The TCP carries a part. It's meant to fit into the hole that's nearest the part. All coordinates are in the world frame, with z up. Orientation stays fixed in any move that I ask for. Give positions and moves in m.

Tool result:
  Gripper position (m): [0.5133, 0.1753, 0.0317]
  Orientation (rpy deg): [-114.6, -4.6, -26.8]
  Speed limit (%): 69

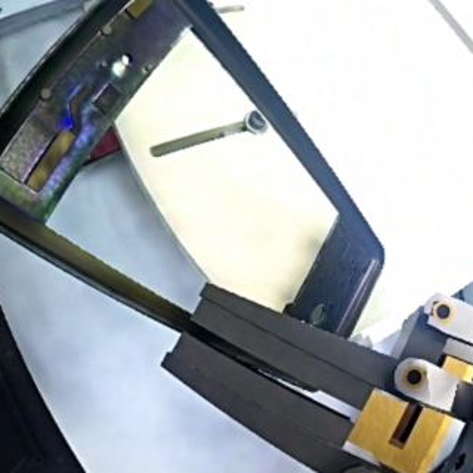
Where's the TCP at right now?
[0.5133, 0.1753, 0.0317]
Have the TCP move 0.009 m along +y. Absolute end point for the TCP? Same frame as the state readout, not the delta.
[0.5133, 0.1843, 0.0317]
